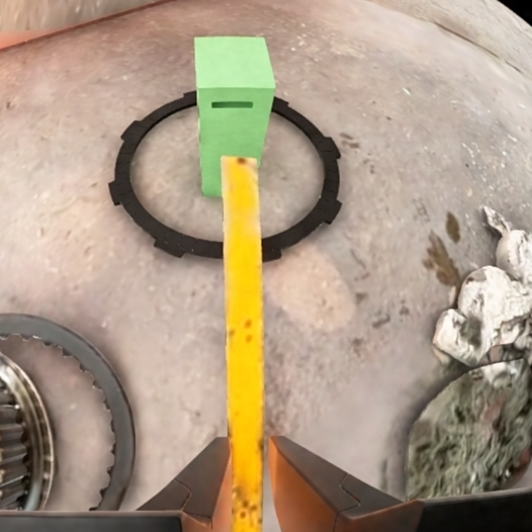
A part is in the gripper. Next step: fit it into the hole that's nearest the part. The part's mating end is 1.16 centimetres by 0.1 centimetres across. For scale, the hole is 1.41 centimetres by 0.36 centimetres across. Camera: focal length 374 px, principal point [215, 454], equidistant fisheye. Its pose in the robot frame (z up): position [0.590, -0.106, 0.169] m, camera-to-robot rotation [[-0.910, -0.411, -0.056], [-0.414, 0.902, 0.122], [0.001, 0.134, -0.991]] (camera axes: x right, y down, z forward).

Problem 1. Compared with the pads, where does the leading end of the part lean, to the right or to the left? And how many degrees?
0°

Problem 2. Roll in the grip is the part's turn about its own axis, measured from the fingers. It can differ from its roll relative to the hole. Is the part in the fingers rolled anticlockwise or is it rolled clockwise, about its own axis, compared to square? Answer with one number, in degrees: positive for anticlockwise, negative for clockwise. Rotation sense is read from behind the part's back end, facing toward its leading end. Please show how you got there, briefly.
Across its leading end, its midline runs from [221, 156] to [256, 159]
Square in the fingers, that would run from [221, 157] to [256, 157]
So it's rolled about 9° clockwise
=> -9

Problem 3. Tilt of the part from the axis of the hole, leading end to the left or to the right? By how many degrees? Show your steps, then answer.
Leading end at [238, 157]
50 mm back along its center line: [245, 299]
If it were straight, that would be at [251, 296]
The difference has a component of 6.6 px to the left
At about 3.45 px/mm, that's 6.6 / 3.45 = 1.9 mm
Its back end leans asin(1.9 / 50) = 2° that way, so its leading end points to the right
=> Right, 2°

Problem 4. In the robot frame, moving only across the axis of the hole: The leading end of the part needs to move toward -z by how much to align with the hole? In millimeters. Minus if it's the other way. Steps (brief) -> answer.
Move to the right ≈ -0.2 mm, along [-0.88, -0.46, 0.11]
Move away from the viewer ≈ -2.4 mm, along [-0.10, -0.05, -0.99]
z: -0.2 × 0.11 + -2.4 × -0.99 = 2.4 mm
=> -2.4

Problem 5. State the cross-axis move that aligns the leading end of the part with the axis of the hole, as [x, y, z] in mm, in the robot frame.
[0.4, 0.2, 2.4]

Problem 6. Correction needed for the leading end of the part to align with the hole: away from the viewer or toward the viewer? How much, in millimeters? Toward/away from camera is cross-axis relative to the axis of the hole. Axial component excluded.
Toward, 2.4 mm

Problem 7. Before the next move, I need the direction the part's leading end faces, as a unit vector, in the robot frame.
[0.44, -0.89, 0.09]

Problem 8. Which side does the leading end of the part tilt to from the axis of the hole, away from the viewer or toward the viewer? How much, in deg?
Toward, 5°

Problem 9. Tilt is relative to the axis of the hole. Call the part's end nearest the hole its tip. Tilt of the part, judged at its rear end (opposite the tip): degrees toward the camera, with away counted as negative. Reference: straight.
-5°

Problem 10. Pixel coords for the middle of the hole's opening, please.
[232, 104]

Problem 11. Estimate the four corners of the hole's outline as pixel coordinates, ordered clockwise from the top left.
[211, 101], [253, 101], [252, 108], [211, 108]

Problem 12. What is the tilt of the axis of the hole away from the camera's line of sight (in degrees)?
45°

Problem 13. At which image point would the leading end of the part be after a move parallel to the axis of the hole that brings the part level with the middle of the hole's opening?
[233, 109]

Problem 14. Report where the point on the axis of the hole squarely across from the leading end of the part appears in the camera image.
[237, 153]

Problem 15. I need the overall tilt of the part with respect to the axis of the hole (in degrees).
5°
